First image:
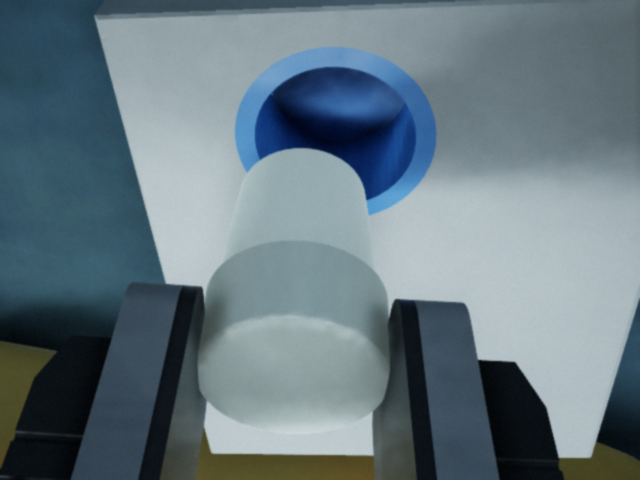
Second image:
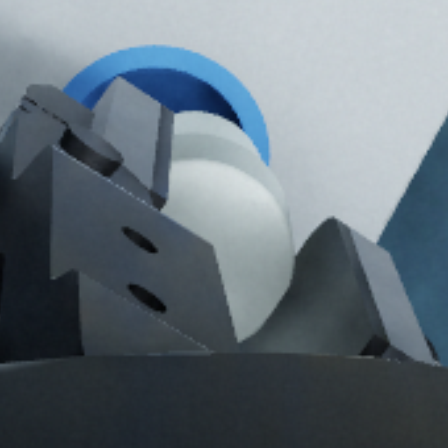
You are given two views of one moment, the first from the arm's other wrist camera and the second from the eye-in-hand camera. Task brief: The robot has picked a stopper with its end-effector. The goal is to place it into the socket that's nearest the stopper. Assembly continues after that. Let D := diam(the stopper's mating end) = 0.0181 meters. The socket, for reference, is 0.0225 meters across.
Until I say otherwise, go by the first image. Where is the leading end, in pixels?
(302, 195)

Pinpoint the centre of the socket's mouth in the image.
(334, 140)

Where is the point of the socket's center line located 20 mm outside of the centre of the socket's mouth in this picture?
(328, 231)

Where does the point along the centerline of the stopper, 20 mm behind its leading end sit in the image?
(296, 310)

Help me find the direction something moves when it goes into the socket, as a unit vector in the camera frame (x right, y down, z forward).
[0.05, -0.64, 0.77]

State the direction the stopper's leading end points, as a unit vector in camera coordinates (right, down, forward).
[0.02, -0.69, 0.72]

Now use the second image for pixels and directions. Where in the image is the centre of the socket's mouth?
(155, 155)

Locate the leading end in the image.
(193, 178)

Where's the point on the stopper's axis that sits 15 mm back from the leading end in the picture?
(193, 215)

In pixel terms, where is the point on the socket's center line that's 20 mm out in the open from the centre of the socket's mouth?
(150, 214)

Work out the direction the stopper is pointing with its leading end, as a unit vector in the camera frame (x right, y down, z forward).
[0.01, -0.20, 0.98]

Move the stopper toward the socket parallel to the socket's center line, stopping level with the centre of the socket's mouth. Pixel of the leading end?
(193, 152)

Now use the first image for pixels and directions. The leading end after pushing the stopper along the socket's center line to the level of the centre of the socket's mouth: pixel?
(307, 156)

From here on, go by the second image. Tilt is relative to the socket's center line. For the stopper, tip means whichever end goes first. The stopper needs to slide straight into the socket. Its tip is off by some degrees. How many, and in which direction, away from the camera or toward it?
4.4 degrees, away from the camera.

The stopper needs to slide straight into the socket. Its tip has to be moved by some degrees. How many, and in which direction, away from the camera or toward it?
4.4 degrees, toward the camera.

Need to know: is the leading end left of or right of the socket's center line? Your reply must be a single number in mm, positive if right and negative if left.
+4.7

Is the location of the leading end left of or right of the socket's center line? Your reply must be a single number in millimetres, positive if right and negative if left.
+4.7

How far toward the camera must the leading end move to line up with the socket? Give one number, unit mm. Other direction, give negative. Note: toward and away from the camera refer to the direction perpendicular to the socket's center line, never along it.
-0.7

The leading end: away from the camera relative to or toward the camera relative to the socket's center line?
Toward

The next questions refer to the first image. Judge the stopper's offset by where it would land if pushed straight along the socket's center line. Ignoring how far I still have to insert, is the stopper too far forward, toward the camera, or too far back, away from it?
It's too far back.

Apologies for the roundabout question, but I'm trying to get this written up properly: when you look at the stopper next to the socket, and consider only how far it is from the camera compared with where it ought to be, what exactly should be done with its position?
Move it closer to the camera
